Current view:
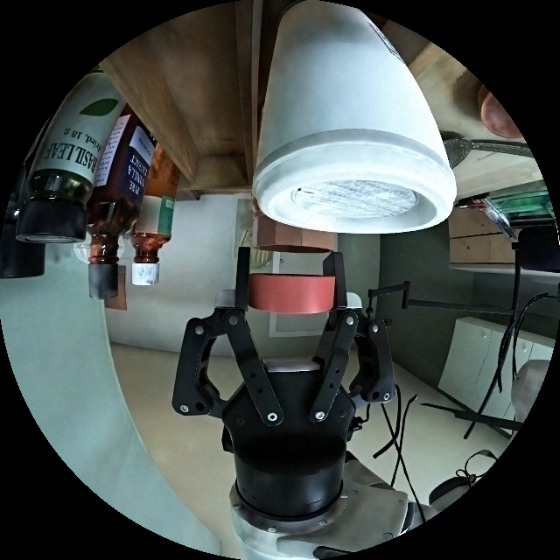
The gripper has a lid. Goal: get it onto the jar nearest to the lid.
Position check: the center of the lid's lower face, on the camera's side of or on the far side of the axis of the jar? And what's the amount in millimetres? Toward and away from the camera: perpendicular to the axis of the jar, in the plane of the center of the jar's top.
Unclear from this view: somewhere between 16 mm to the camera's side and 12 mm to the far side. I'd look again from closer, or from another side.
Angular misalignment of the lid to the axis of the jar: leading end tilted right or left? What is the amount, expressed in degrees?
Left, 1°
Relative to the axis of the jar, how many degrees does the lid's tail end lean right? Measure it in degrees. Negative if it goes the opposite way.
1
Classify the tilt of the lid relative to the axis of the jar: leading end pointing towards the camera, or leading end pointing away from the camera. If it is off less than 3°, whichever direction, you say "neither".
neither
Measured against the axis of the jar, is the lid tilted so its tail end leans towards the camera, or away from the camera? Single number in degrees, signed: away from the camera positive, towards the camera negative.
-1
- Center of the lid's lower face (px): (290, 274)
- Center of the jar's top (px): (292, 249)
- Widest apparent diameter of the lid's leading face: 89 px
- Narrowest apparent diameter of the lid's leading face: 2 px
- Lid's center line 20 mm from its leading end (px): (289, 305)
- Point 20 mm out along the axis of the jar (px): (291, 282)
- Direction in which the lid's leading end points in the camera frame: [0.03, -1.00, -0.05]
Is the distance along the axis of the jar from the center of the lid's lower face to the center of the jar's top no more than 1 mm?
No
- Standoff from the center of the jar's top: 15 mm
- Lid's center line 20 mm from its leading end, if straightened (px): (289, 305)
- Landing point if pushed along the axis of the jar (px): (291, 250)
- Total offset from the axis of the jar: 5 mm
